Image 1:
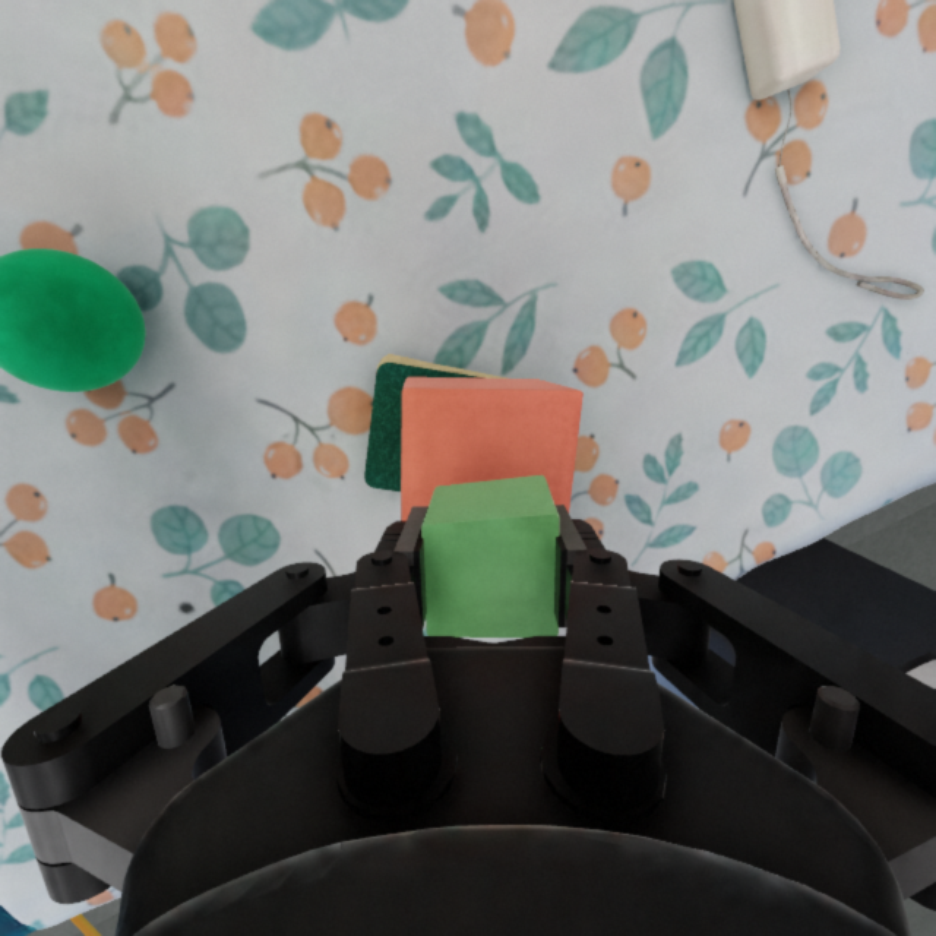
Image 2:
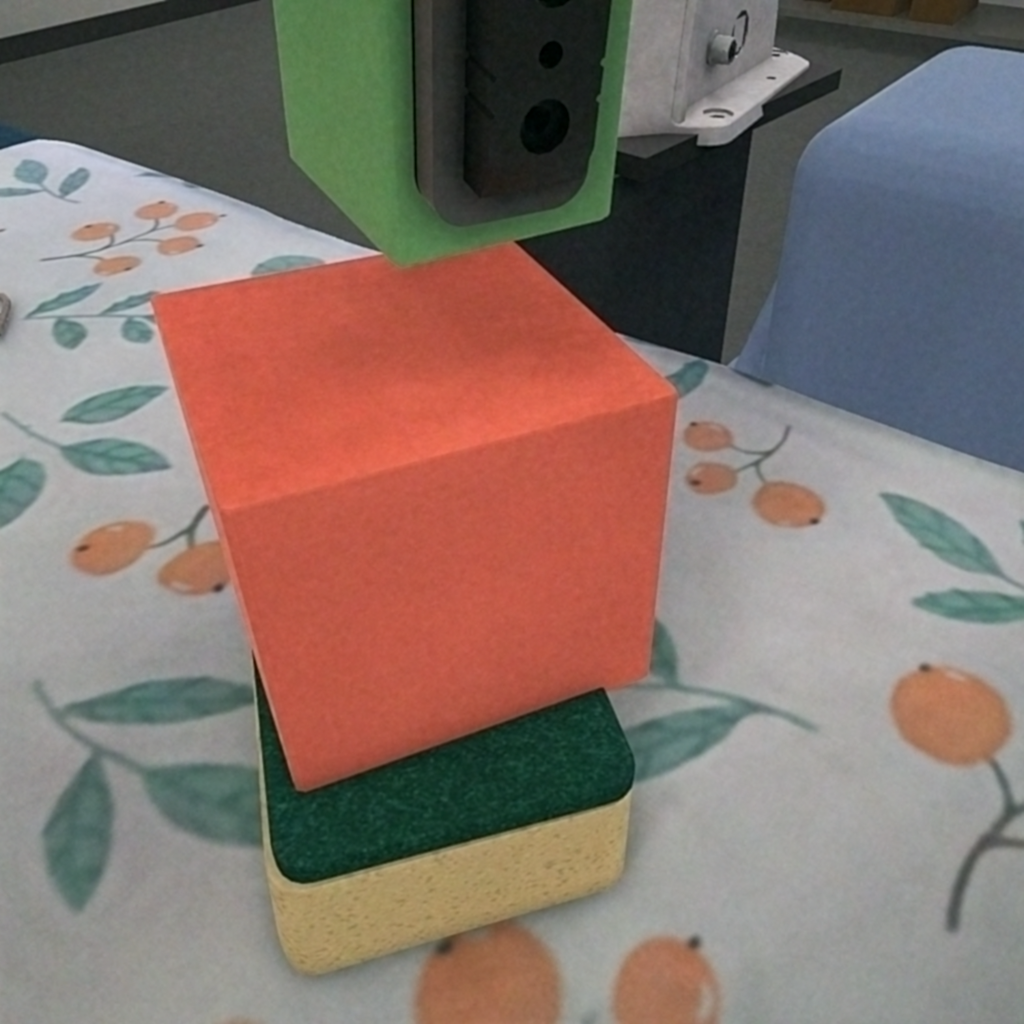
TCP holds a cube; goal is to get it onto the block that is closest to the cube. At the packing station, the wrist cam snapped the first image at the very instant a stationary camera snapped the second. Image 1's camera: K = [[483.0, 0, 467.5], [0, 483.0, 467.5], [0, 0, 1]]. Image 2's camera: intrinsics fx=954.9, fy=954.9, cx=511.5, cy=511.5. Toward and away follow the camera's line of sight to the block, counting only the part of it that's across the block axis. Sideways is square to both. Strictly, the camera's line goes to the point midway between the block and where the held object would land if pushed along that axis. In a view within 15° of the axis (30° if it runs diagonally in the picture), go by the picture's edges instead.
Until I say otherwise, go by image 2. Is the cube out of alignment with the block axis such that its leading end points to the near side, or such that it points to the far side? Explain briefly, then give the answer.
Leading end at (446, 188)
10 mm back along its center line: (444, 124)
If it were straight, that would be at (441, 121)
The difference has a component of 2.7 px to the near side
At about 2.23 px/mm, that's 2.7 / 2.23 = 1.2 mm
Its tail end leans asin(1.2 / 10) = 7° that way, so its leading end points to the far side
Final answer: far side
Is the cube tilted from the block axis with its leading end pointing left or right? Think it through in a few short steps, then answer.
Leading end at (446, 188)
10 mm back along its center line: (444, 124)
If it were straight, that would be at (441, 121)
The difference has a component of 1.8 px right
At about 6.85 px/mm, that's 1.8 / 6.85 = 0.3 mm
Its tail end leans asin(0.3 / 10) = 2° that way, so its leading end points left
Final answer: left
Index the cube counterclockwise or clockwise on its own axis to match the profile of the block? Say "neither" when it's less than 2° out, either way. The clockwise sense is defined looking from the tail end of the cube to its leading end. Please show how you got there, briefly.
Across its leading end, its midline runs from (328, 214) to (554, 165)
Matched to the block, that would run from (325, 211) to (557, 167)
So it's rolled about 3° counterclockwise
Final answer: clockwise
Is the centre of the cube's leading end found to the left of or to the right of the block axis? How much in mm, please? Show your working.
Leading end at (446, 188), block at (391, 338)
Gap along the axis ≈ 25.0 mm
Pushed straight on, it lands at (455, 333)
Its miss has a component of 64.4 px right
Scale that way ≈ 5.92 px/mm
Offset = 64.4 / 5.92 = 10.9 mm
Final answer: right, 10.9 mm
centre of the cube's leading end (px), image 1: (490, 527)
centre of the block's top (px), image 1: (490, 479)
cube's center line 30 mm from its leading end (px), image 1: (492, 564)
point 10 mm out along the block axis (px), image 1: (493, 486)
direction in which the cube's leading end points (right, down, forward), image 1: [0.02, -0.23, 0.97]
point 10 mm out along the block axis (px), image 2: (385, 283)
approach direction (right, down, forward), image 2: [0.02, 0.77, 0.64]
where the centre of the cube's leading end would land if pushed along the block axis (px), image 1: (481, 504)
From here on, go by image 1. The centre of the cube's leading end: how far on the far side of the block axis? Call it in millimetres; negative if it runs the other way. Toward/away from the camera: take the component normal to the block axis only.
+8.0
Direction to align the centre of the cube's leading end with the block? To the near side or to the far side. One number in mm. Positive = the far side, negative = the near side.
-8.0
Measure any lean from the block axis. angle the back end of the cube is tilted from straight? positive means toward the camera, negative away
+4°
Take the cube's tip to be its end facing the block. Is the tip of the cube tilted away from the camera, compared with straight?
Yes
